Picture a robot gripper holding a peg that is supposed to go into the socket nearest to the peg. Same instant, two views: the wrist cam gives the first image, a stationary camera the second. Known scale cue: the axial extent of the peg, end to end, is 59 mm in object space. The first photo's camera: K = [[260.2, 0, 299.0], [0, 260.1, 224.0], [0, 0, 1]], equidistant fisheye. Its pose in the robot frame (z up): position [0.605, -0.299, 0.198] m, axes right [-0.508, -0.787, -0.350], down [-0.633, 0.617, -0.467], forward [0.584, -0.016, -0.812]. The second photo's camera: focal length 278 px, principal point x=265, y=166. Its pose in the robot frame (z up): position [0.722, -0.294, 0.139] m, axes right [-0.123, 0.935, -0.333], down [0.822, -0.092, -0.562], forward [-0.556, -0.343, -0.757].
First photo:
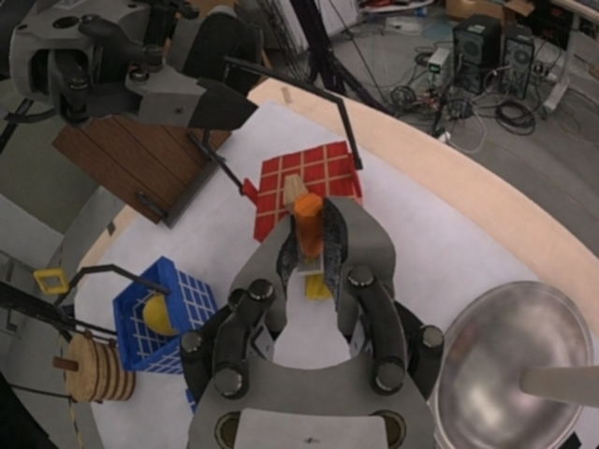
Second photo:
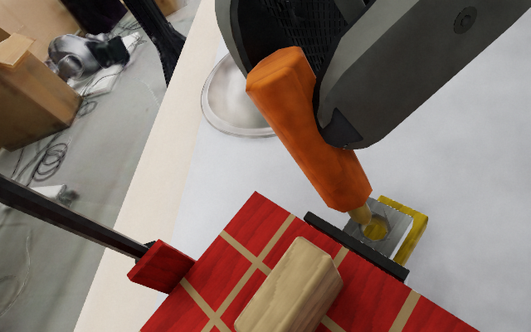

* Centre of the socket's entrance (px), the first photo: x=308, y=258
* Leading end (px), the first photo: x=312, y=256
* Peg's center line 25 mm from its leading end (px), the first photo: x=311, y=239
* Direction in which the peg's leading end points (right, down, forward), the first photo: [0.08, 0.50, 0.86]
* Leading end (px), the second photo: x=365, y=221
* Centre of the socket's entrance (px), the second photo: x=374, y=227
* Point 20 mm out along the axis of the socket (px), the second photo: x=371, y=197
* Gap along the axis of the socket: 1.2 mm
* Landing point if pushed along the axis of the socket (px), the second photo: x=365, y=222
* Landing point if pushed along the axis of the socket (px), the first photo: x=313, y=257
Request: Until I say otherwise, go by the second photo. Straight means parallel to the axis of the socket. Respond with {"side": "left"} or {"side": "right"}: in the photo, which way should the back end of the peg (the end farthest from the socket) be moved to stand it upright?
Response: {"side": "right"}
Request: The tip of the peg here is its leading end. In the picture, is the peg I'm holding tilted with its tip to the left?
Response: No
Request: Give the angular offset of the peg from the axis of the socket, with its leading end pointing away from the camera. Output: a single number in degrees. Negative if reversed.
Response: -9
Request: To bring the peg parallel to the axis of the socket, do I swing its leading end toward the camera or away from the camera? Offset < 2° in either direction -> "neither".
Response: Away
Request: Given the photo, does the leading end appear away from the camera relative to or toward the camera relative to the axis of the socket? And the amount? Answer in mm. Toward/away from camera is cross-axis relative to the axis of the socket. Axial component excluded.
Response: 1.7 mm away
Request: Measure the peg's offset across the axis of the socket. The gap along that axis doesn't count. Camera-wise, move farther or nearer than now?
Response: Nearer
